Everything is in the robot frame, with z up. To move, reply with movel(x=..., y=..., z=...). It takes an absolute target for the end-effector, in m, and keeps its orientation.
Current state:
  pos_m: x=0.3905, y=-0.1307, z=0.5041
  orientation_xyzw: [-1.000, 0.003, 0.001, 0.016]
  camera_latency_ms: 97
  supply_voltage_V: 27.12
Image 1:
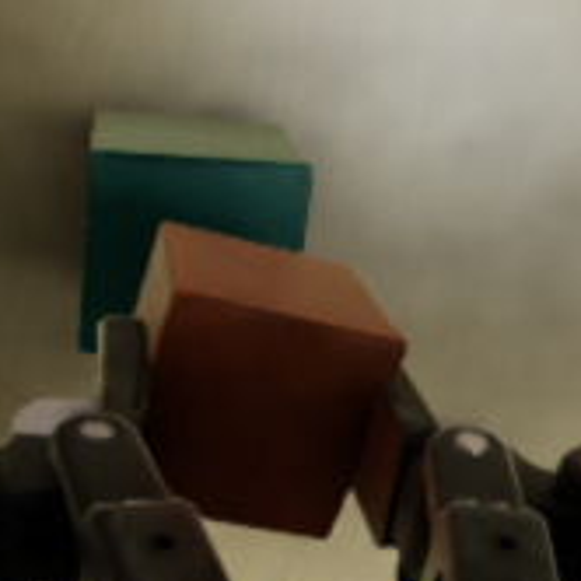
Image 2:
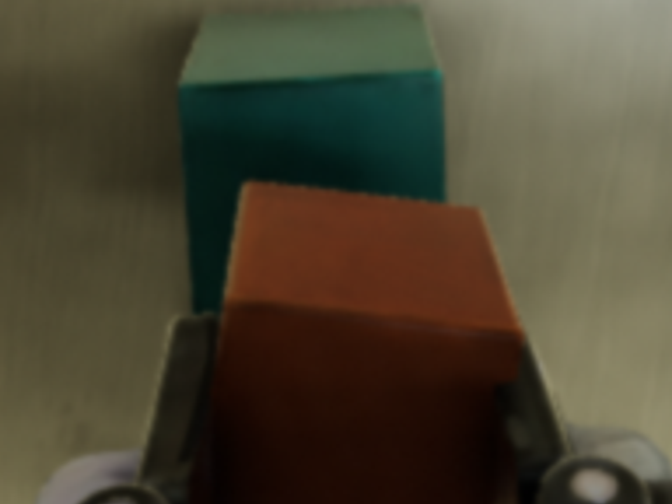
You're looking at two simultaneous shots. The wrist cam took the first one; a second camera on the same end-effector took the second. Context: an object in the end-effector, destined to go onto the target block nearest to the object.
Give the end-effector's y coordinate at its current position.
-0.1307 m
